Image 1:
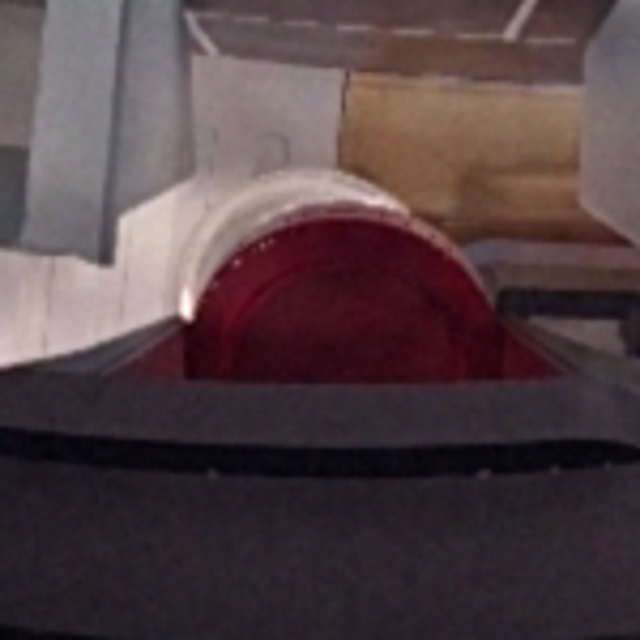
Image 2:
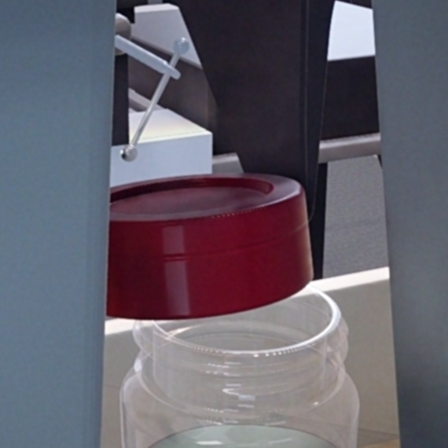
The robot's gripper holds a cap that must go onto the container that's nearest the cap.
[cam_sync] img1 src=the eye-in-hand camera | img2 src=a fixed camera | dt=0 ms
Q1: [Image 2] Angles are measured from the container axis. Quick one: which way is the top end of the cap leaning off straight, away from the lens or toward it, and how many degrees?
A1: Away from the lens, 8°

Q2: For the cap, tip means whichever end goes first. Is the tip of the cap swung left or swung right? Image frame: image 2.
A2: It's swung right.

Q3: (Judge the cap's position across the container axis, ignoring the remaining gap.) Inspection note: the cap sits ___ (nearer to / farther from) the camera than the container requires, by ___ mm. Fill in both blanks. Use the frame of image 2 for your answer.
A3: Farther from, 2.0 mm

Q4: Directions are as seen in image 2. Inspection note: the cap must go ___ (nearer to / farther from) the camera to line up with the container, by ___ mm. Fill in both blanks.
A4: Nearer to, 2.0 mm

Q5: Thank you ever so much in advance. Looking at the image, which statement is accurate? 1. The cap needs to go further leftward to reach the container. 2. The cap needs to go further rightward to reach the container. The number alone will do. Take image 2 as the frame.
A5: 2
